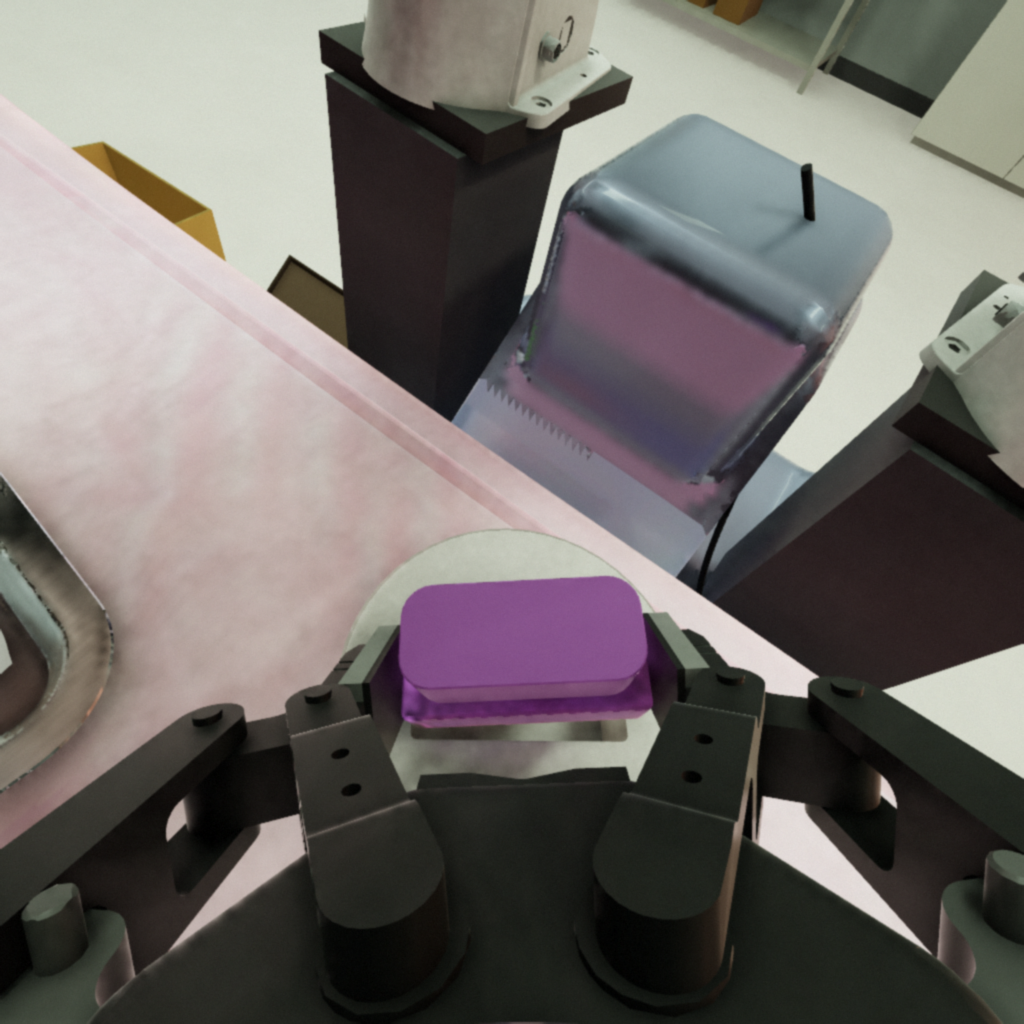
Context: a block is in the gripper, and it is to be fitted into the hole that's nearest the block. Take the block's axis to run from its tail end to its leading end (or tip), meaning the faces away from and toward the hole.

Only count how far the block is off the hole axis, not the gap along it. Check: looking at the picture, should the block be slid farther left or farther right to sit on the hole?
Farther right
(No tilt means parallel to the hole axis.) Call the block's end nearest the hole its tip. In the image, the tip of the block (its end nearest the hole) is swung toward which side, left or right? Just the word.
right
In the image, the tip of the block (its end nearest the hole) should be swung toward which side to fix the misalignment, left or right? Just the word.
left
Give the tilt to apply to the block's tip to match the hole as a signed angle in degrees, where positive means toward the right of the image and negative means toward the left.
-13.3°
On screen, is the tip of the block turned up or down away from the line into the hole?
up
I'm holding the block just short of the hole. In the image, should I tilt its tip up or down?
Down
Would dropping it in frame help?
Yes
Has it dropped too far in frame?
No
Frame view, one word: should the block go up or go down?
down
